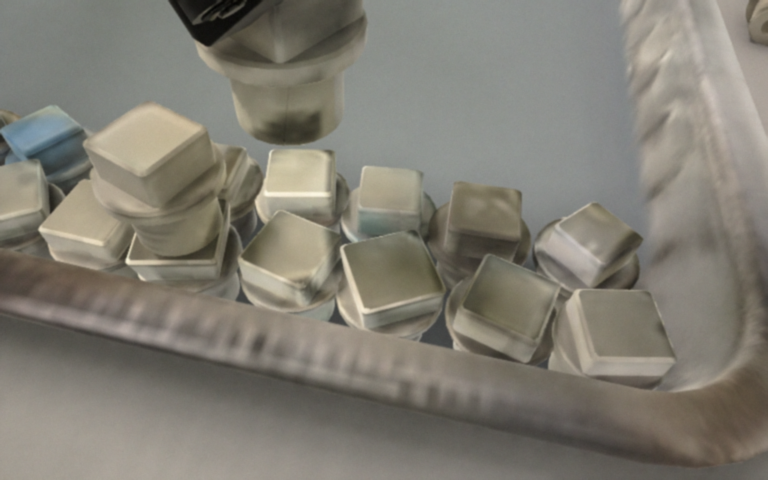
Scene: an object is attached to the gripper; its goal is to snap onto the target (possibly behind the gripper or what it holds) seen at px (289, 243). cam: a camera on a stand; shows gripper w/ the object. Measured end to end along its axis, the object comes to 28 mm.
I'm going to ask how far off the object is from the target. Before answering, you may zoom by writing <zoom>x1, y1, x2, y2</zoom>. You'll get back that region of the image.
<zoom>100, 0, 540, 440</zoom>
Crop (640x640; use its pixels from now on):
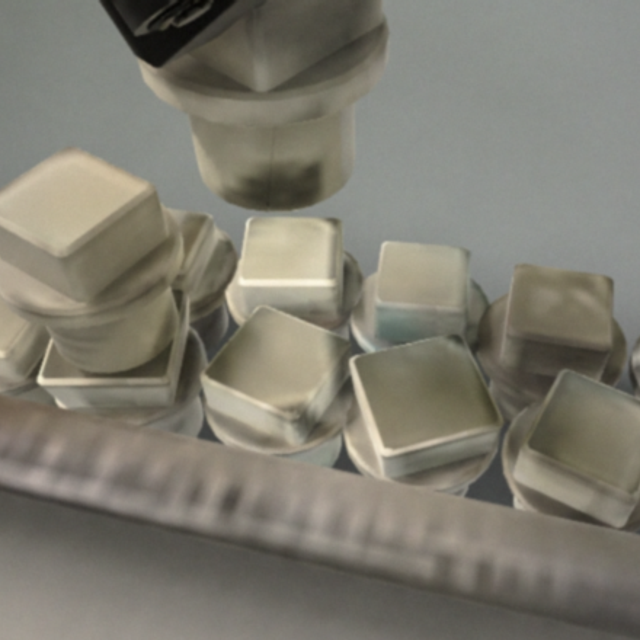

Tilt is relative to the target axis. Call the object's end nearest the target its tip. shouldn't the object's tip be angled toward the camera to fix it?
yes

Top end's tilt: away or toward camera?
toward

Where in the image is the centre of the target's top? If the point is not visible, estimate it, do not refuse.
[276, 354]

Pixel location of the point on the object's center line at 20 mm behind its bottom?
[261, 16]

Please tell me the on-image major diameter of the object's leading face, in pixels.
155 px

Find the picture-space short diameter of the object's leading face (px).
97 px

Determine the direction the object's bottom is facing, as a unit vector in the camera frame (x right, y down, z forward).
[-0.05, 0.62, 0.78]

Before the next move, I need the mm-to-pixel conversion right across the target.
6.2

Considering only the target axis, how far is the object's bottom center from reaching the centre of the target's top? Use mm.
36.7 mm

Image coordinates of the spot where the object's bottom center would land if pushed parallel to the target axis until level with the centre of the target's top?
[300, 350]

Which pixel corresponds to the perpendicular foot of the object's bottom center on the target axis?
[248, 169]
